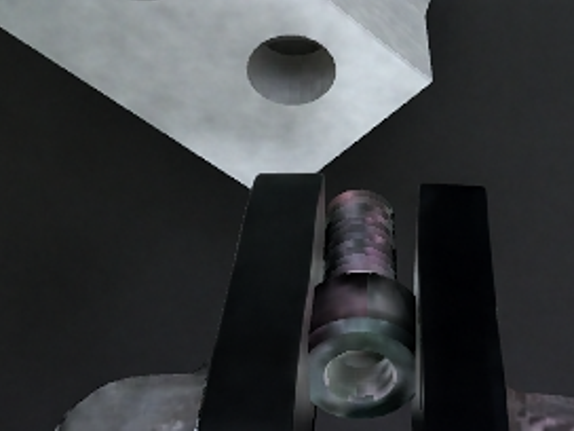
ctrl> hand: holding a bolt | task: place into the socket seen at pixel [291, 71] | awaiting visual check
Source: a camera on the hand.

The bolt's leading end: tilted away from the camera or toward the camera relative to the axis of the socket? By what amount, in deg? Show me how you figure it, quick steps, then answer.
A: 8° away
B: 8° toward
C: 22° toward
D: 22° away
If it were straight, the bolt would be seen about 46° from end-on
It's seen about 38° from end-on
Its rear end leans 46 - 38 = 8° toward the camera, so its leading end points away from the camera
Answer: A
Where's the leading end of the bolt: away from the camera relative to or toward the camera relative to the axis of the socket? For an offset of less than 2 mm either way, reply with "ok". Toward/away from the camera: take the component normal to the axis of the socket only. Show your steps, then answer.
Leading end at (359, 218), socket at (291, 71)
Gap along the axis ≈ 21.8 mm
Pushed straight in, it lands at (356, 95)
Its miss has a component of 23.2 px away from the camera
Scale that way ≈ 6.02 px/mm
Offset = 23.2 / 6.02 = 3.9 mm
Answer: Away
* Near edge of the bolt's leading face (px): (360, 189)
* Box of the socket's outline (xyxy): [246, 34, 336, 105]
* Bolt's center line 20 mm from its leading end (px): (360, 348)
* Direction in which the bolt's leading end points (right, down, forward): [-0.01, -0.46, 0.89]
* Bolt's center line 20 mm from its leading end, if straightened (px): (362, 368)
